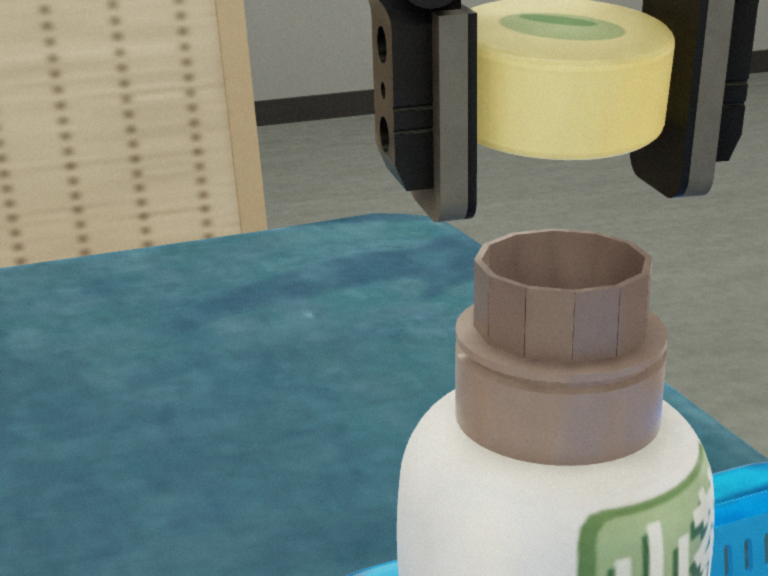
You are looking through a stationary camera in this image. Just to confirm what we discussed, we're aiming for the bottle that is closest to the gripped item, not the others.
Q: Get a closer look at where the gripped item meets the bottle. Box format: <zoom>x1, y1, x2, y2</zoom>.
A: <zoom>298, 0, 768, 470</zoom>
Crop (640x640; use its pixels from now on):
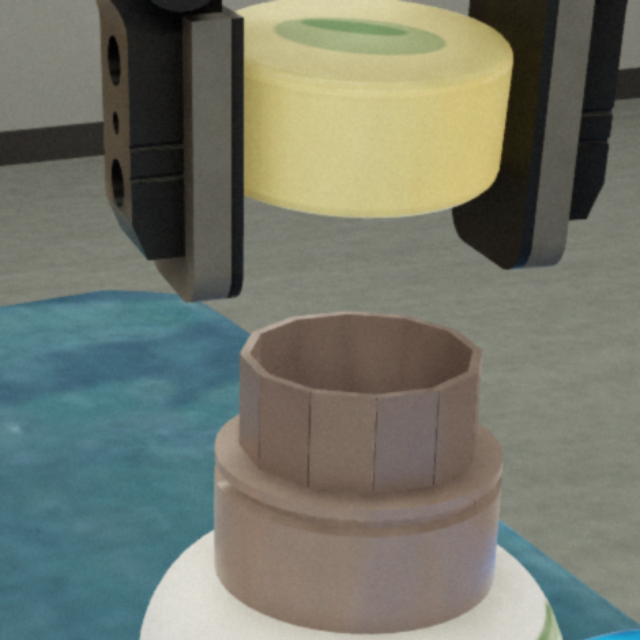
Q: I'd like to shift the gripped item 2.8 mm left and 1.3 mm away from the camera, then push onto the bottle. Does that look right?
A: Not yet. That move goes the wrong way. Swing the gripped item's tail end 3° left and 6° away from the camera, pivoting on its leading end. Move the gripped item 2.8 mm right and 1.3 mm away from the camera. Then push it straight on.
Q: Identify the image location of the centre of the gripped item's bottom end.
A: [348, 164]
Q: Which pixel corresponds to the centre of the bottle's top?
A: [361, 351]
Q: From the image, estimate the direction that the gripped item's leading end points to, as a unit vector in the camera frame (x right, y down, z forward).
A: [-0.01, 0.88, 0.48]
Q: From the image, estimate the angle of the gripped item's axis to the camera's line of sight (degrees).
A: 69°
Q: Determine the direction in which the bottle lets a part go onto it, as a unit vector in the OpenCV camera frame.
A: [0.02, 0.92, 0.38]
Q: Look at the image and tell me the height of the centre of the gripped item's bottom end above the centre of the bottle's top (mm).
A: 27.8 mm
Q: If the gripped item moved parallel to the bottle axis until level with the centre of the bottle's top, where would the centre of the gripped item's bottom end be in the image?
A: [341, 354]
